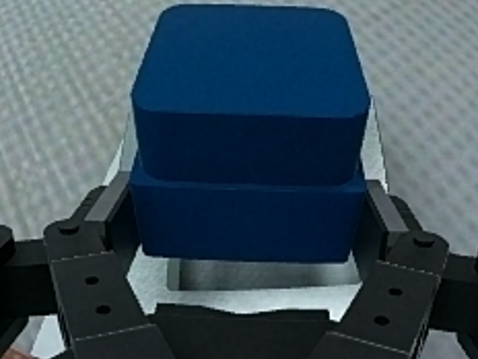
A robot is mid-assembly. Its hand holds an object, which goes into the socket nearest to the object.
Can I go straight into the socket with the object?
Not yet. Tilt the object's top 11° to the left and 13° toward the viewer, pivoting on its bottom. Shift the object 4.0 mm to the right. Then guide it straight in.
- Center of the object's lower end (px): [248, 187]
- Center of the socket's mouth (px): [262, 201]
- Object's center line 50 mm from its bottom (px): [252, 62]
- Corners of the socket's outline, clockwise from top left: [179, 132], [346, 121], [364, 283], [165, 291]
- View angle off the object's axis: 45°
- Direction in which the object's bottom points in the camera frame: [-0.01, 0.78, 0.62]
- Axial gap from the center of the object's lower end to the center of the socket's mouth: 13.7 mm
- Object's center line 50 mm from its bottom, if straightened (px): [225, 93]
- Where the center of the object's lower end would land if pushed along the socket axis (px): [252, 206]
